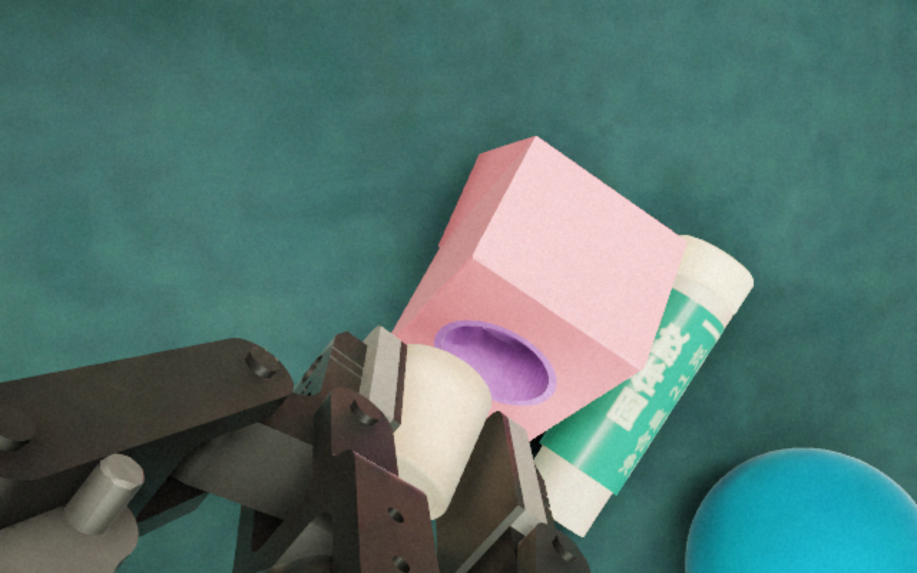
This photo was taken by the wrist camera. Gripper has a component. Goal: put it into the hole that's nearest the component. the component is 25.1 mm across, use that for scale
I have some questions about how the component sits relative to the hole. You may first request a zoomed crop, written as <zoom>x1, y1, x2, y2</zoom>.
<zoom>280, 150, 610, 480</zoom>
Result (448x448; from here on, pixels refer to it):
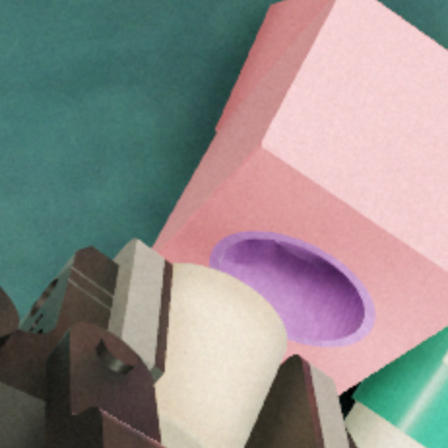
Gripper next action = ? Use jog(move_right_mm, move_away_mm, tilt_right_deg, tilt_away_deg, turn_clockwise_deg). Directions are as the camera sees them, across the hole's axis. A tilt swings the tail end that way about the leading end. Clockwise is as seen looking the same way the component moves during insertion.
jog(9.5, 5.0, -1, 3, 0)
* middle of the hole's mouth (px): (290, 291)
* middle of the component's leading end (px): (212, 317)
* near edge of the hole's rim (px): (311, 251)
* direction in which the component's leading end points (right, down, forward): [0.36, -0.69, 0.63]
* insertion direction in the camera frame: [0.38, -0.71, 0.59]
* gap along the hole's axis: 14.1 mm
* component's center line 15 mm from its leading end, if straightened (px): (172, 396)
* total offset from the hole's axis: 10.8 mm
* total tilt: 3 degrees
